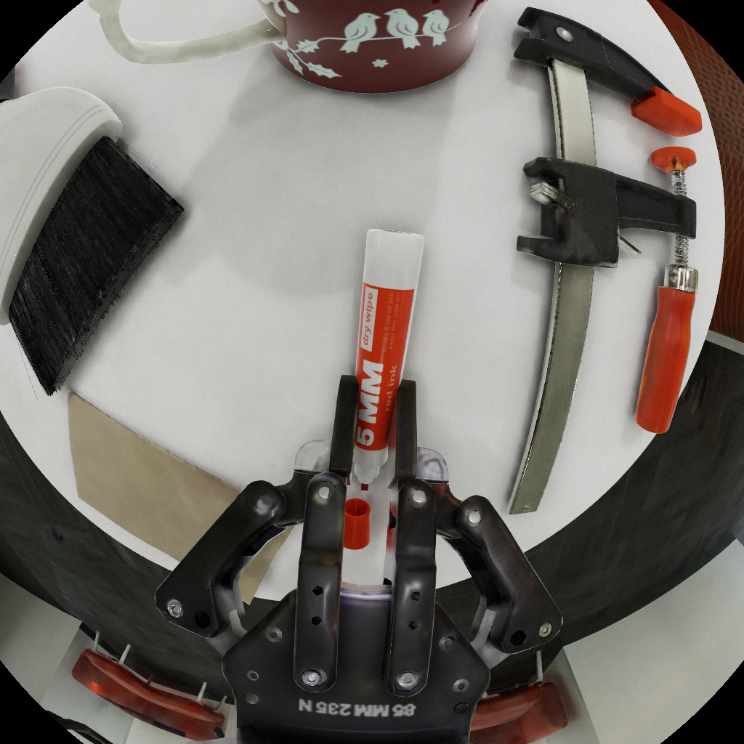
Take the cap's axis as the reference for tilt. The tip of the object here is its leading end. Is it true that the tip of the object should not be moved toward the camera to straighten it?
No
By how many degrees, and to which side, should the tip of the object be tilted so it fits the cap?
2° to the right
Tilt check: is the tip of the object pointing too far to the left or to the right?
left
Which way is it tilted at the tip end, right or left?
left
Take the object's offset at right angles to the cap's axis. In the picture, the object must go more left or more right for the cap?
More left
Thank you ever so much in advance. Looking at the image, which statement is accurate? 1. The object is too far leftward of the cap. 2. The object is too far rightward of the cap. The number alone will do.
2
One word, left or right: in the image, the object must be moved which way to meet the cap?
left
